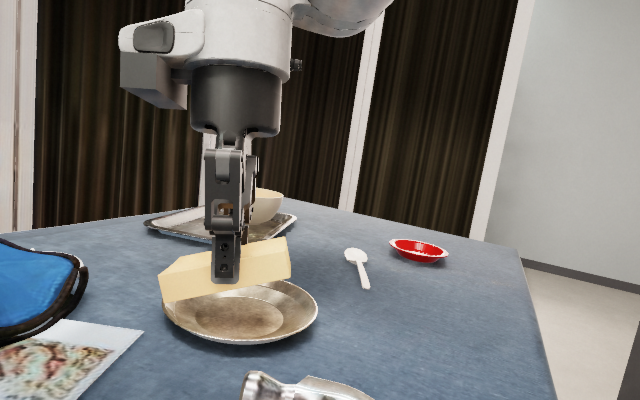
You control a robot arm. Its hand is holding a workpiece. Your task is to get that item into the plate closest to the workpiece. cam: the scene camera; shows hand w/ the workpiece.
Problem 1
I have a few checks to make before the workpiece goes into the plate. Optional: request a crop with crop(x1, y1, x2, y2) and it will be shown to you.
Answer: crop(60, 110, 350, 400)
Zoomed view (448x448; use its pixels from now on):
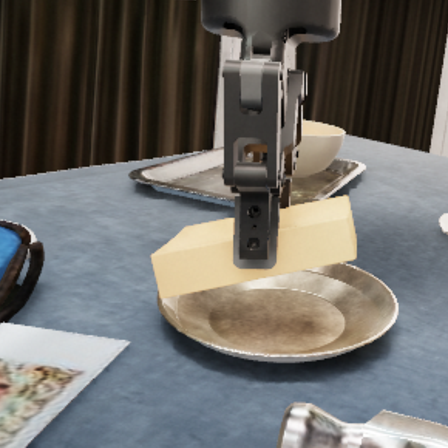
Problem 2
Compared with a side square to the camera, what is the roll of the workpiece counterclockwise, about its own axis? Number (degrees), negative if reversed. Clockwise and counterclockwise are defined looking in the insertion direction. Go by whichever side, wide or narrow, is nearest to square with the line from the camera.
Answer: -9
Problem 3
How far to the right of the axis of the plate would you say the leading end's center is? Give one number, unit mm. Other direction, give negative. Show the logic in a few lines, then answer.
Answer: Leading end at x=268, y=261, plate at x=283, y=293
Gap along the axis ≈ 21.9 mm
Pushed straight in, it lands at x=264, y=297
Its miss has a component of 18.2 px left
Scale that way ≈ 1.75 px/mm
Offset = 18.2 / 1.75 = 10.4 mm
Answer: -10.4
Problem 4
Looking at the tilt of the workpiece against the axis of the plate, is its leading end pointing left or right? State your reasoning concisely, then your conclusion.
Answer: Leading end at x=268, y=261
10 mm back along its center line: x=264, y=244
If it were straight, that would be at x=270, y=244
The difference has a component of 5.4 px left
At about 1.8 px/mm, that's 5.4 / 1.8 = 3.0 mm
Its tail end leans asin(3.0 / 10) = 17° that way, so its leading end points right
Answer: Right
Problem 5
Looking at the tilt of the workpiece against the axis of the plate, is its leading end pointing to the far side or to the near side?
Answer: Near side
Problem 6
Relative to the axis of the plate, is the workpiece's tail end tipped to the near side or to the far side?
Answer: Far side
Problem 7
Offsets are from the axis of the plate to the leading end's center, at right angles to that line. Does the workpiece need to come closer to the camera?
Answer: No.
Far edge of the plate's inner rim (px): x=286, y=252
